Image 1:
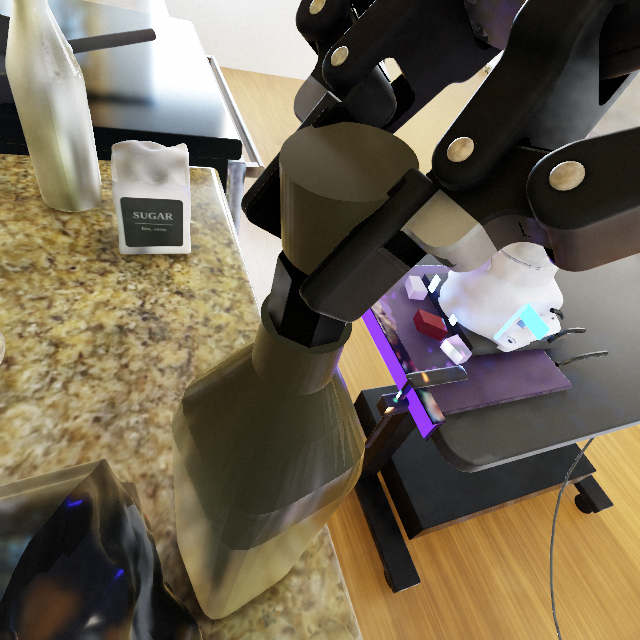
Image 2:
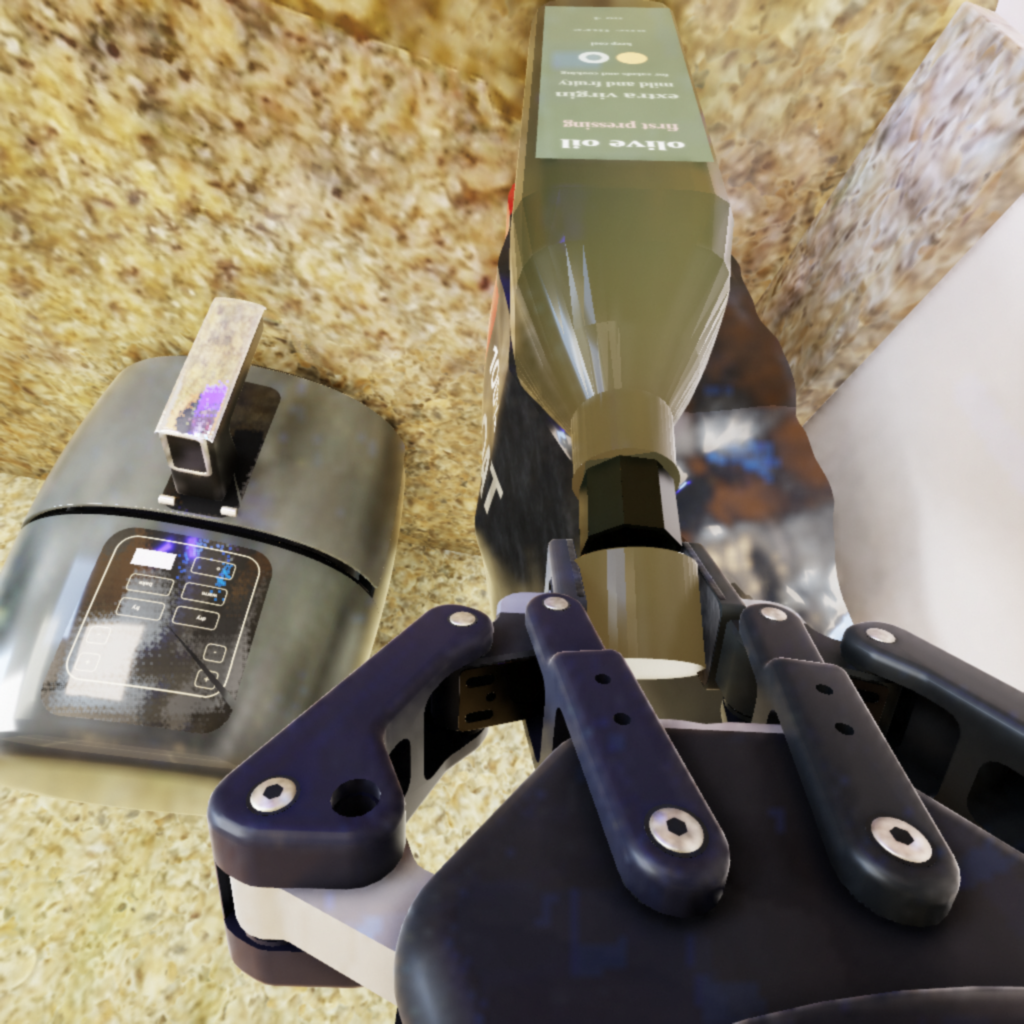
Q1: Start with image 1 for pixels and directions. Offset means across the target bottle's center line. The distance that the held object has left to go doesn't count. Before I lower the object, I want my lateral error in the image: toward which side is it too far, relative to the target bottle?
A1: The right.
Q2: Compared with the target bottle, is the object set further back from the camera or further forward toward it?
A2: Further back
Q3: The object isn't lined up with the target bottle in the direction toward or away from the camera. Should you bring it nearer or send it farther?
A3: Nearer
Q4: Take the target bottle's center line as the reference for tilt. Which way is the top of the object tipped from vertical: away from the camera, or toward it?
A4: toward
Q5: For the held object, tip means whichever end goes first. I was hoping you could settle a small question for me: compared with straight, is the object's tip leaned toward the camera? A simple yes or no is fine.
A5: No
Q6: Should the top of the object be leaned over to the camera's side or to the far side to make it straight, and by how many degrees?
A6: To the far side, 9 degrees.
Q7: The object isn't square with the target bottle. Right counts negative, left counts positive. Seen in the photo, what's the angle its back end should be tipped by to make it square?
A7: -8°
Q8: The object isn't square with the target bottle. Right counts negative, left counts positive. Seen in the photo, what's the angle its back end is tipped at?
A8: 8°
